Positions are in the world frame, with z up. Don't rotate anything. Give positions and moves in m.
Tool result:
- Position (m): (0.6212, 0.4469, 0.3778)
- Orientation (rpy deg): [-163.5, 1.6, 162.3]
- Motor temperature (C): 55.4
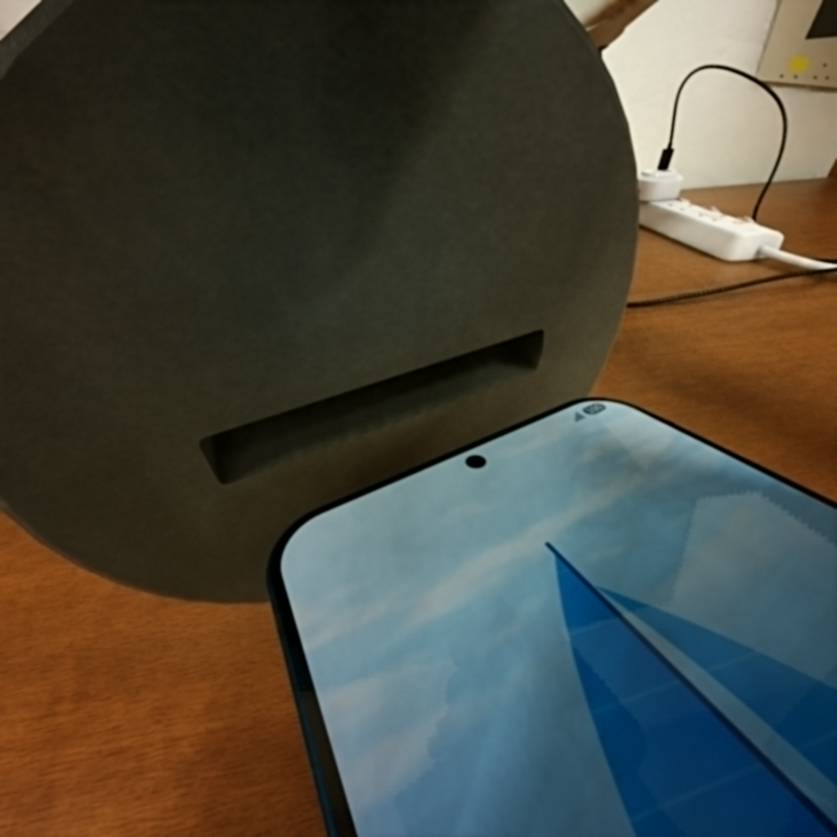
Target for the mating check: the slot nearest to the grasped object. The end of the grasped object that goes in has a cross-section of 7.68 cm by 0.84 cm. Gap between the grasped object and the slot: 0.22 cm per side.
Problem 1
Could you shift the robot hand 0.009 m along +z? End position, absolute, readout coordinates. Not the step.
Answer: (0.6212, 0.4469, 0.3868)
